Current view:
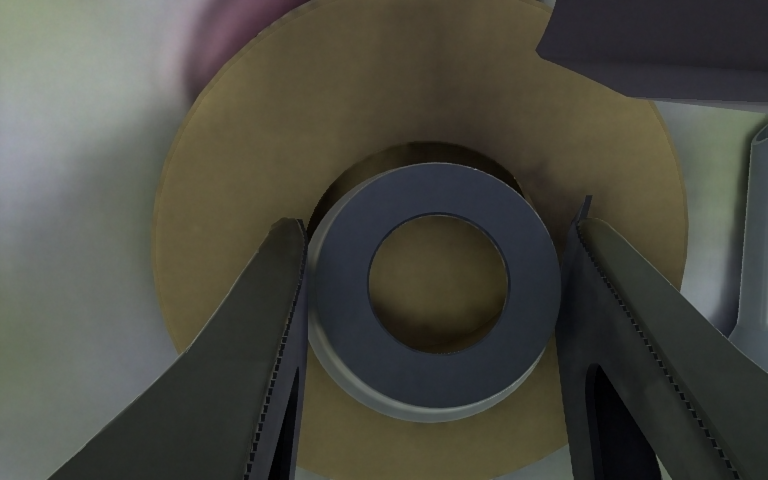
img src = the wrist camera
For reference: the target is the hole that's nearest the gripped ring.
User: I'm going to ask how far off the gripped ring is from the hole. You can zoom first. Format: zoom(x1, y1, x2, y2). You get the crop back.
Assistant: zoom(260, 20, 680, 440)
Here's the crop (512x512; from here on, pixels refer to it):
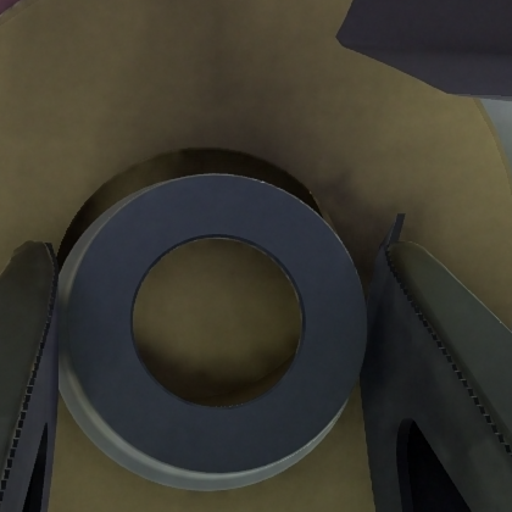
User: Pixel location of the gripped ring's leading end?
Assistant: (205, 331)
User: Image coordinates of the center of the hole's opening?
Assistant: (200, 293)
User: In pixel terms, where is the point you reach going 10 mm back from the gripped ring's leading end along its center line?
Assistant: (213, 324)
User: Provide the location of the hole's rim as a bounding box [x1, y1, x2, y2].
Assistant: [51, 147, 346, 427]
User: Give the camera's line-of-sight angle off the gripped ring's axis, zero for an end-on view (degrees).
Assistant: 6.1
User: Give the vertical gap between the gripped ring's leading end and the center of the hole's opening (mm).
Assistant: 12
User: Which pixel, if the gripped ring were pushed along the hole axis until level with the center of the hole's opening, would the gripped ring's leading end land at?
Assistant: (195, 297)
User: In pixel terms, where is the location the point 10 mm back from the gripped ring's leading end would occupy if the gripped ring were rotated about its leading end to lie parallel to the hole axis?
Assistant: (215, 365)
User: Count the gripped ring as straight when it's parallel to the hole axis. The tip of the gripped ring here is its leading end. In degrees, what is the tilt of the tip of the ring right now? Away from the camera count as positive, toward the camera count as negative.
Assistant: +24.4°
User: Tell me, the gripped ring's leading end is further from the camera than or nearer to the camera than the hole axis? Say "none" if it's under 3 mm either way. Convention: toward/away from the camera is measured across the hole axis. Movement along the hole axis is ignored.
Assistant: none
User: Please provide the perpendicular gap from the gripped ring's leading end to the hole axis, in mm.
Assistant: 1
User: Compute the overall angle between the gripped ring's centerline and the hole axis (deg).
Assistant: 25.1
